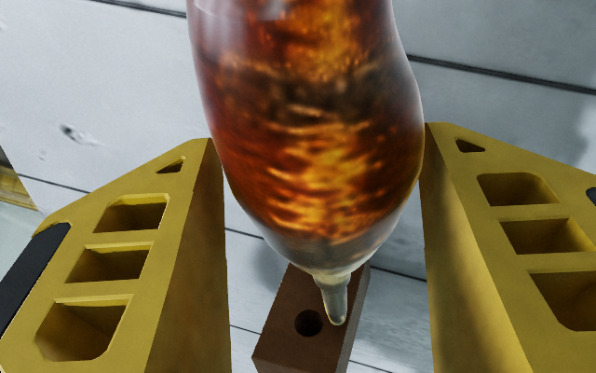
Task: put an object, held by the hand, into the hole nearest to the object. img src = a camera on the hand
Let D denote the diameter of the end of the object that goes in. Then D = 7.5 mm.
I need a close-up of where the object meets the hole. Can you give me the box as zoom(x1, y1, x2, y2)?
zoom(240, 200, 410, 370)
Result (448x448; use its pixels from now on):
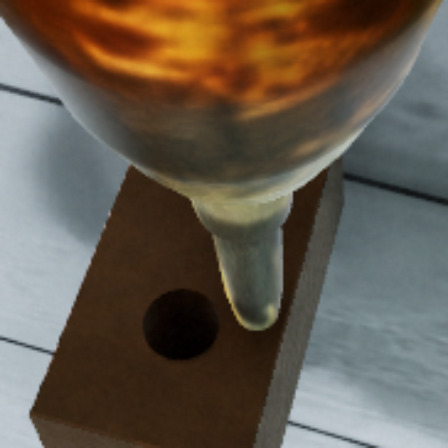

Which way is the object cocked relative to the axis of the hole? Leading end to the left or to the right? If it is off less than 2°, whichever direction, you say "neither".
neither

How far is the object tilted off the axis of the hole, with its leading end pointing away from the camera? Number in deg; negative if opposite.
4

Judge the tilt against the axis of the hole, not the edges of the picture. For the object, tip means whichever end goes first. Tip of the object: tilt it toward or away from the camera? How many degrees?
Toward, 4°

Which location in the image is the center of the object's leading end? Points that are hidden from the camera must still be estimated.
(257, 312)

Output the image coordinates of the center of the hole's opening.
(181, 323)

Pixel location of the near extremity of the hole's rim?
(186, 359)

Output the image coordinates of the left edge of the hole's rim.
(142, 330)

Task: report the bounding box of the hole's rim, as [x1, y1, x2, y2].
[142, 289, 219, 360]

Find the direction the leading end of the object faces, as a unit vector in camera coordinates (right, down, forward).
[0.13, 0.64, 0.76]

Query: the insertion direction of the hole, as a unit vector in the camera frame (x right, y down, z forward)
[0.13, 0.69, 0.71]

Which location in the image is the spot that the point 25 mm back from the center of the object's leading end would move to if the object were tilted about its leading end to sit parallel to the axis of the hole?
(242, 205)

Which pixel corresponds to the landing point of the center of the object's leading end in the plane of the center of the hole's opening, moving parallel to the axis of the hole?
(257, 315)

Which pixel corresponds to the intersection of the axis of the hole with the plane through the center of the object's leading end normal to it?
(180, 321)
